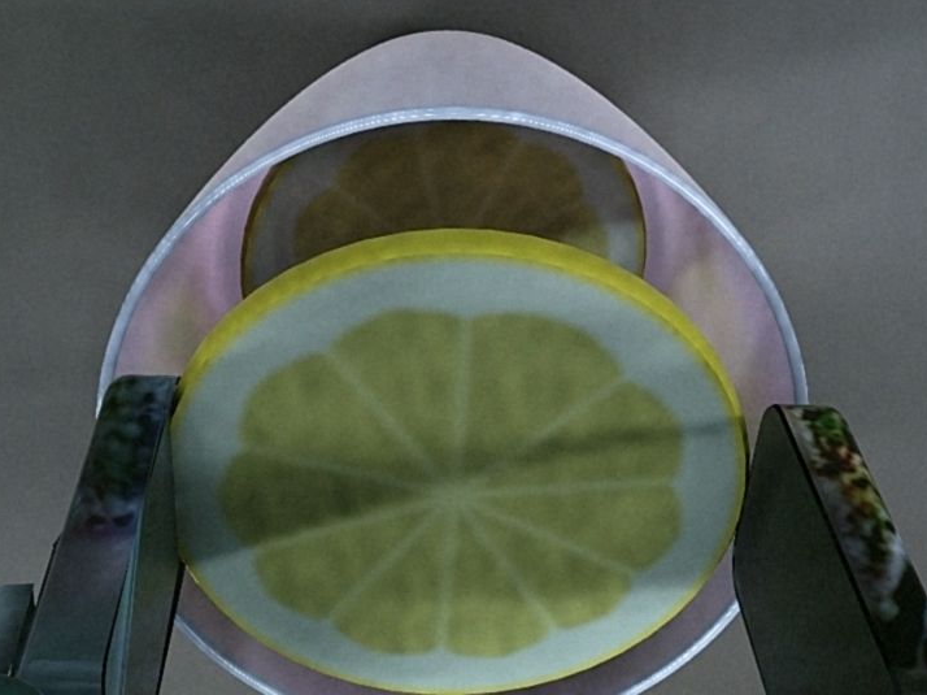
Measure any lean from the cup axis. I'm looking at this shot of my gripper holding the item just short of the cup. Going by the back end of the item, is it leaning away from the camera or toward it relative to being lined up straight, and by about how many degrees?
Away from the camera, 11°

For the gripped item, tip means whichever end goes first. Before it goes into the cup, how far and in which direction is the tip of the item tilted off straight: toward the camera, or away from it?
11° toward the camera

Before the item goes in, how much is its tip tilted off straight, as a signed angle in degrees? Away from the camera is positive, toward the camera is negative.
-11°

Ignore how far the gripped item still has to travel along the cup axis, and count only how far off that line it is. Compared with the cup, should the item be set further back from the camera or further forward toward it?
Further back

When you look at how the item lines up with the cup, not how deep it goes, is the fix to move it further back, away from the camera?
Yes
